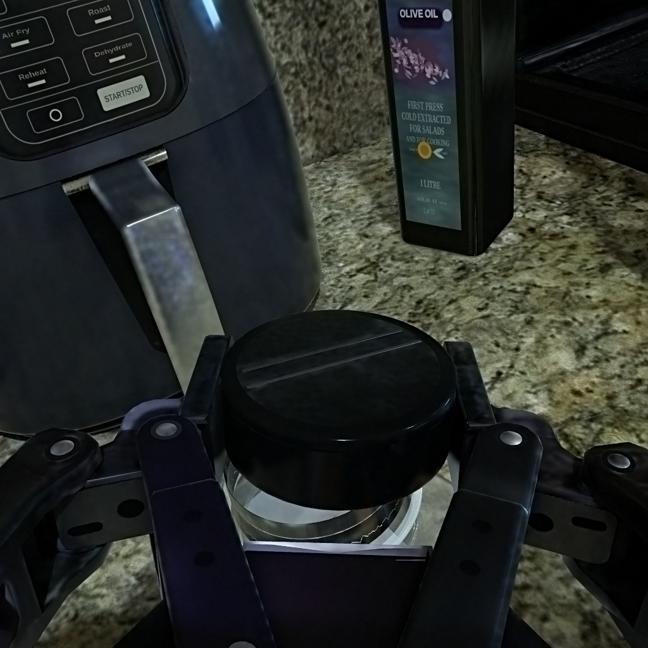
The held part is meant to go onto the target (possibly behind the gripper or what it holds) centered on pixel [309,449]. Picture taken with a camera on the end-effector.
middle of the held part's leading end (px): [336, 430]
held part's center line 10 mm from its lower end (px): [337, 396]
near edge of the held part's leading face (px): [360, 511]
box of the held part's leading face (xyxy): [224, 368, 449, 512]
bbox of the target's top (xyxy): [217, 384, 403, 529]
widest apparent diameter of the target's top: 190 px
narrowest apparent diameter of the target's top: 141 px
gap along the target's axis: 10 mm
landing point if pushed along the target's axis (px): [342, 458]
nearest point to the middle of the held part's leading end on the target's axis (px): [302, 421]
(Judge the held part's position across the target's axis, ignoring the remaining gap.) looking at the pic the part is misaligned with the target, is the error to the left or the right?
to the right
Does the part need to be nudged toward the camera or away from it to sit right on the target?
Away from it
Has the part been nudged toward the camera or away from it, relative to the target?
Toward it
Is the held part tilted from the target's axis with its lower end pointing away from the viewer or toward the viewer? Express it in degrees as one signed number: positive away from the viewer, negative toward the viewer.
-6
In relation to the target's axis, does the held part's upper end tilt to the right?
yes
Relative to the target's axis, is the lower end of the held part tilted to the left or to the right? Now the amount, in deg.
11 deg left
